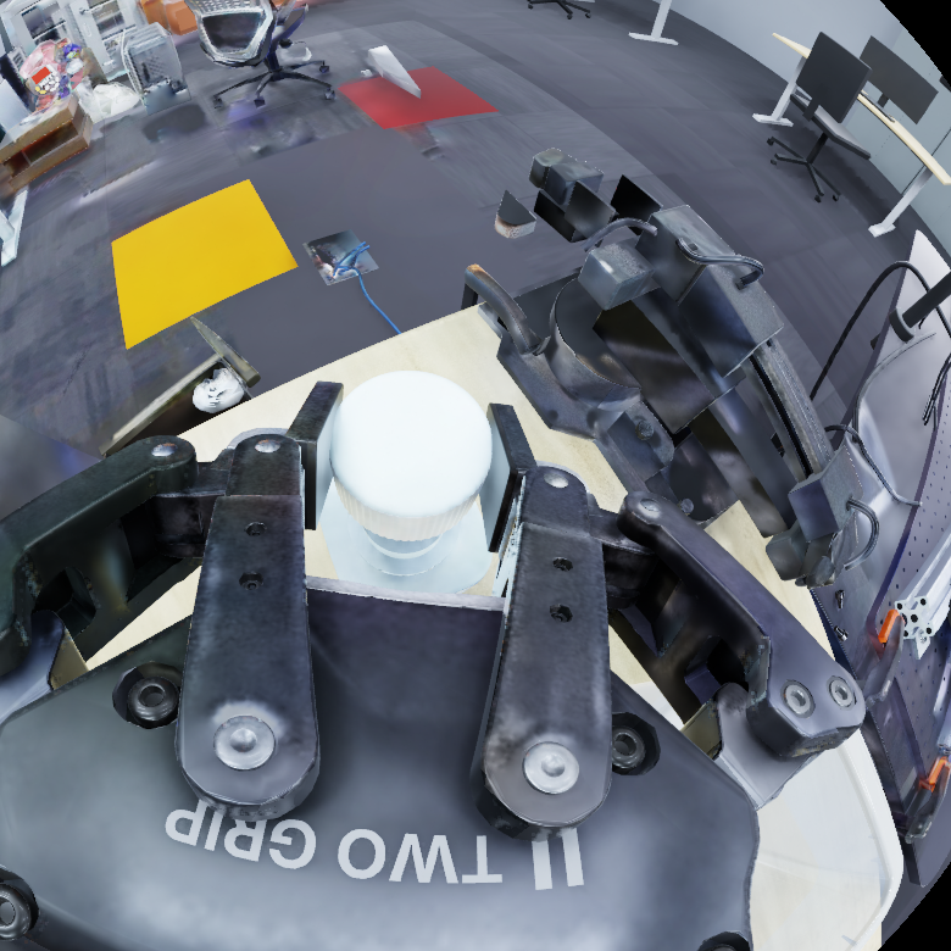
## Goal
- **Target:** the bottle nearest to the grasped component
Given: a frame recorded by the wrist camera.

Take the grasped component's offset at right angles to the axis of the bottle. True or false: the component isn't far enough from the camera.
False
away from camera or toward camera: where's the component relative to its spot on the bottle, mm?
away from camera, 6 mm
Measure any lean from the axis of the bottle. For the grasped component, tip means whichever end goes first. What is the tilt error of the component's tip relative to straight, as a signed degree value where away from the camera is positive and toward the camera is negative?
-3.7°
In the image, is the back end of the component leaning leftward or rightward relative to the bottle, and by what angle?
Rightward, 1.6°
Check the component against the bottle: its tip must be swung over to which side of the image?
Right
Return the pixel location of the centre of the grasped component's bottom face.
[407, 470]
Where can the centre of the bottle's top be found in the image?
[404, 509]
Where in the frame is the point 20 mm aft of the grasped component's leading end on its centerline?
[411, 437]
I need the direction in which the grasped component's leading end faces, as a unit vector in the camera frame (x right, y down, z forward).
[-0.02, 0.38, 0.92]
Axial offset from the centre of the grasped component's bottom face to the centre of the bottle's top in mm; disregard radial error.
Can't tell exactly from nearly end-on: about 13 to 28 mm. A look from the side would settle it.
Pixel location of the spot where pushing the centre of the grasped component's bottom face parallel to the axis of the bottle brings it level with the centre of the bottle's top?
[406, 491]
